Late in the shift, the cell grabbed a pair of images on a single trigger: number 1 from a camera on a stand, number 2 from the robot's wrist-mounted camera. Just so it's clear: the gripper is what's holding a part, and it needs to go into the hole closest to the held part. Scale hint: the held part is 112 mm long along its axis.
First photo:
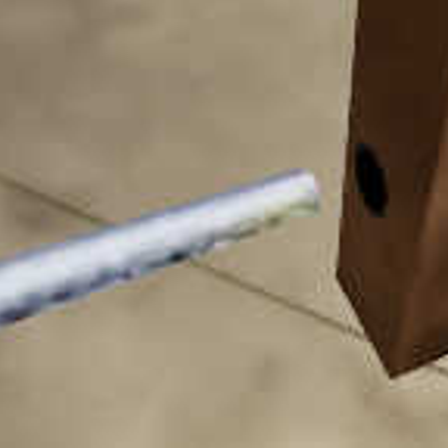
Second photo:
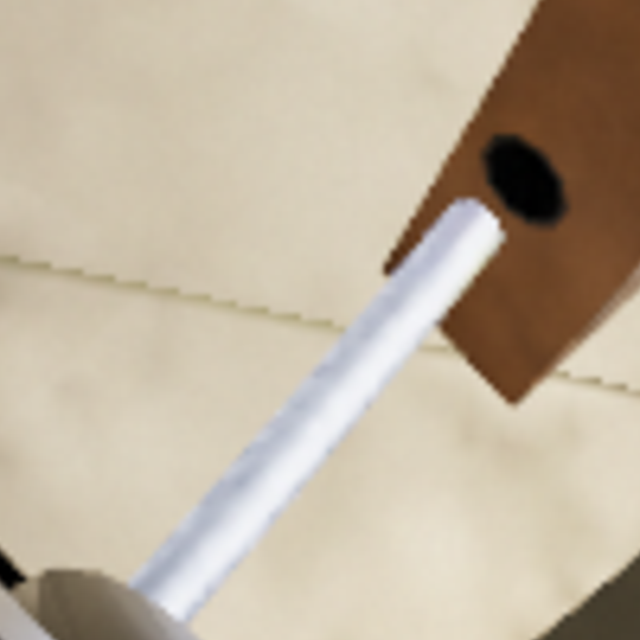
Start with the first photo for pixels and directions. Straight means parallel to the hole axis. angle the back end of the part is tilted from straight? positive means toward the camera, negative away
+9°
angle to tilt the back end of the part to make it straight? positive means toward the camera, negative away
-9°
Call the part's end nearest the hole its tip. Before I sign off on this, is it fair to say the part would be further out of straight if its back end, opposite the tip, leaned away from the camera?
No
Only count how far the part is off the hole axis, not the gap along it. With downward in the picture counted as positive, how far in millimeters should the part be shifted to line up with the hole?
+1 mm
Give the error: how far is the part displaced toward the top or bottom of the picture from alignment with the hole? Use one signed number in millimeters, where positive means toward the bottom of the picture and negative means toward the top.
-1 mm
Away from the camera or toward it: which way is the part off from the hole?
toward
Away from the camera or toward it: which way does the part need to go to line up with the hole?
away
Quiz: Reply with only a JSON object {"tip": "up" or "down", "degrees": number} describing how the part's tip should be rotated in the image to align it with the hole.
{"tip": "down", "degrees": 5}
